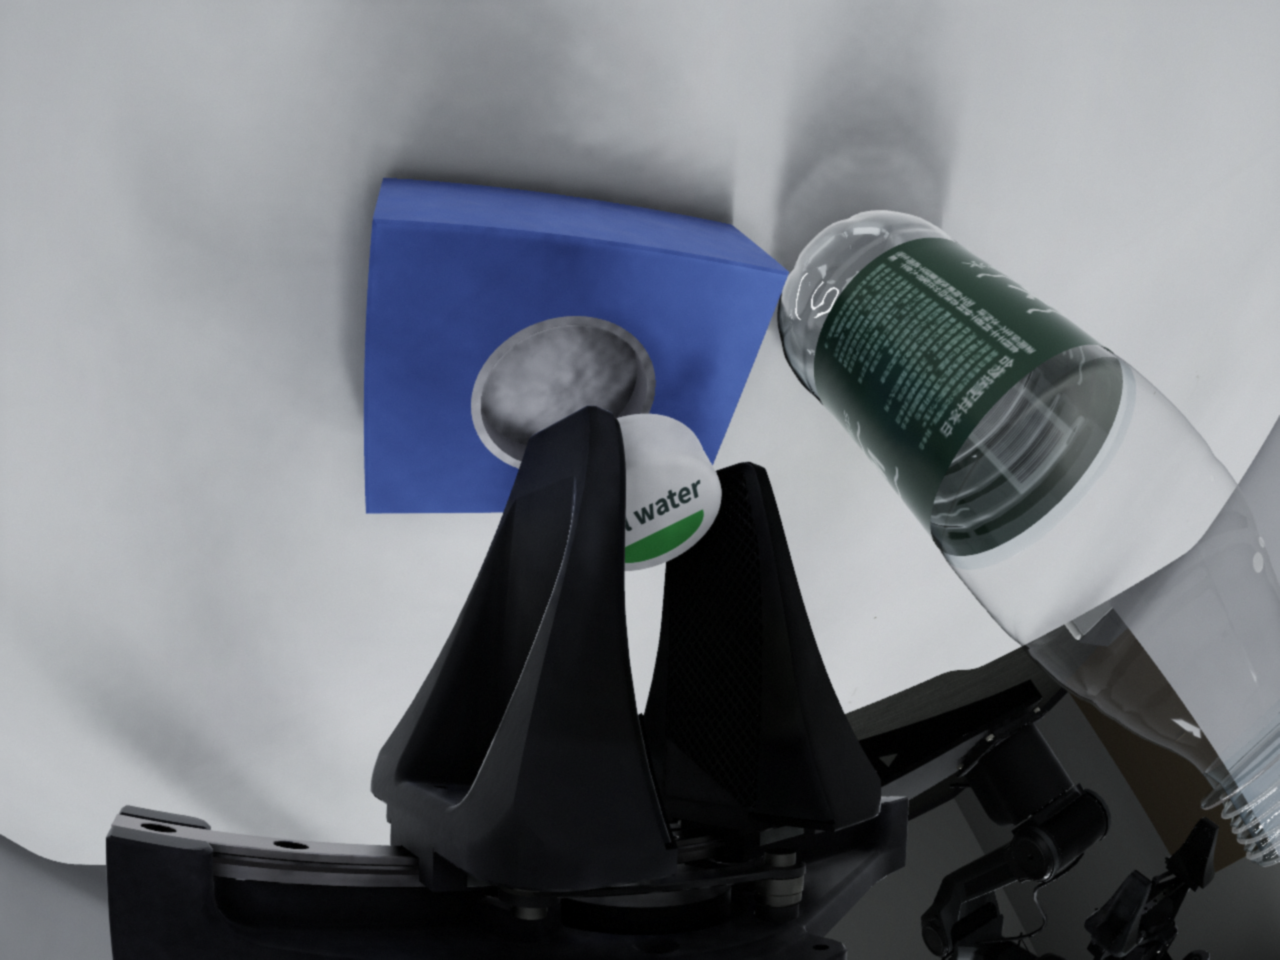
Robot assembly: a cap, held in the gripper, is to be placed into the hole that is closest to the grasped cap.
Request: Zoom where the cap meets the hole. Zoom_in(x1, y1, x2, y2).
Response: zoom_in(320, 240, 780, 700)
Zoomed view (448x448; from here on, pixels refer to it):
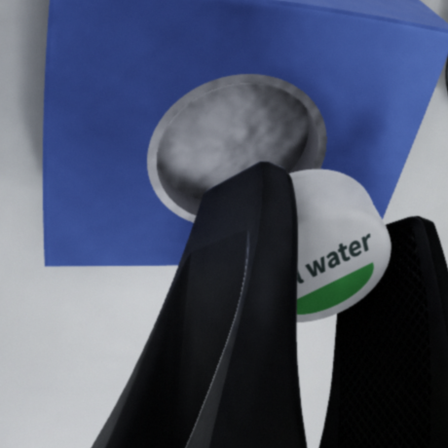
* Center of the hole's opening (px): [239, 156]
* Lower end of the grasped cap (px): [301, 231]
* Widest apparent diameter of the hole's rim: 165 px
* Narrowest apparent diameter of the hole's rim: 133 px
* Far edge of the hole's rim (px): [263, 213]
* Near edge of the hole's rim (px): [211, 90]
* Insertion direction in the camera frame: [-0.29, -0.65, 0.70]
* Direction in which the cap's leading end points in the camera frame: [-0.29, -0.65, 0.70]
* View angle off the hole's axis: 36 deg
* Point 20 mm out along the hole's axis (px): [259, 212]
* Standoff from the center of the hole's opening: 21 mm
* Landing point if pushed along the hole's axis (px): [276, 172]
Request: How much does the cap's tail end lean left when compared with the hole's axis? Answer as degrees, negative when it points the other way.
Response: 0
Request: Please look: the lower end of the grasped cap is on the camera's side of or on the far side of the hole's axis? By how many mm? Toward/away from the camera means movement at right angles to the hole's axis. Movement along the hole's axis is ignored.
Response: Far side, 8 mm
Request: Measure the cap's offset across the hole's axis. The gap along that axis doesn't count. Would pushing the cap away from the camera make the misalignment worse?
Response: Yes
